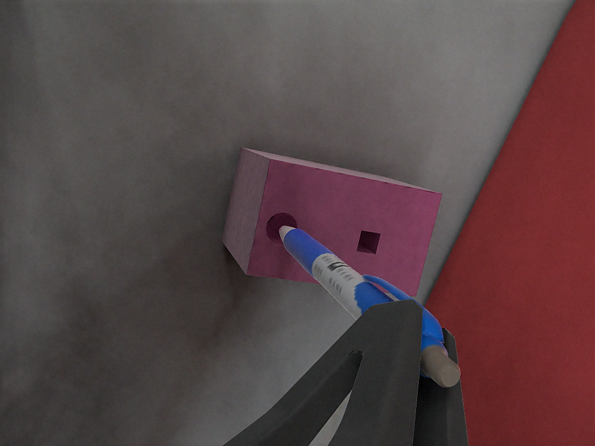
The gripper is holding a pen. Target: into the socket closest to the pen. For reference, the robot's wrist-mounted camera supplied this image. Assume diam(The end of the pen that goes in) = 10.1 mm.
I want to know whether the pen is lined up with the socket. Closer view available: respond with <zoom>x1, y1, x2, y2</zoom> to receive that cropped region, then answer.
<zoom>260, 180, 360, 280</zoom>
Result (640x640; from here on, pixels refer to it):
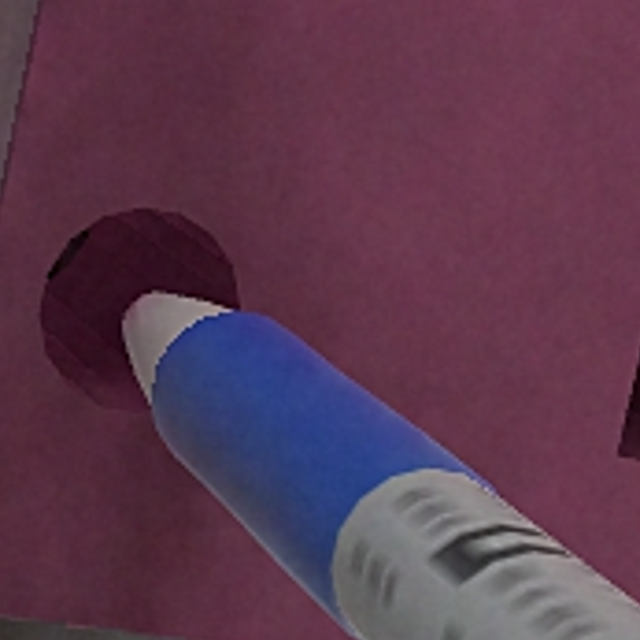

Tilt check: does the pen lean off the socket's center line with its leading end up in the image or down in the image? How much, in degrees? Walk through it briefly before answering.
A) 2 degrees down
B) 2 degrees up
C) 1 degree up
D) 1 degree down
Leading end at (153, 324)
50 mm back along its center line: (368, 509)
If it were straight, that would be at (410, 531)
The difference has a component of 25.5 px up in the image
At about 18.29 px/mm, that's 25.5 / 18.29 = 1.4 mm
Its back end leans asin(1.4 / 50) = 2° that way, so its leading end points down in the image
=> A

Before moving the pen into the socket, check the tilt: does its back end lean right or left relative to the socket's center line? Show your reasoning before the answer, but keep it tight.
Leading end at (153, 324)
50 mm back along its center line: (368, 509)
If it were straight, that would be at (410, 531)
The difference has a component of 42.4 px left
At about 17.91 px/mm, that's 42.4 / 17.91 = 2.4 mm
Its back end leans asin(2.4 / 50) = 3° that way, so its leading end points right
=> left

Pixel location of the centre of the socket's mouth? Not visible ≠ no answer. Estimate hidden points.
(140, 310)

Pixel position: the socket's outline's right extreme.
(240, 303)

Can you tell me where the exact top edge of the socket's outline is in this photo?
(139, 207)

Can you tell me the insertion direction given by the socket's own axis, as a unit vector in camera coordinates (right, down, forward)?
[-0.30, -0.21, 0.93]

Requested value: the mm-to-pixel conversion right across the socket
14.4

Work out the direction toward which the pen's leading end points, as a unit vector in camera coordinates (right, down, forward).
[-0.25, -0.18, 0.95]

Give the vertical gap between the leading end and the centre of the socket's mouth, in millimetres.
3.5

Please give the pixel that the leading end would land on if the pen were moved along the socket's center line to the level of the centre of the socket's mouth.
(139, 312)

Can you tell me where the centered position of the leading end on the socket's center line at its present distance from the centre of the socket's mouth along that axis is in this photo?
(154, 321)
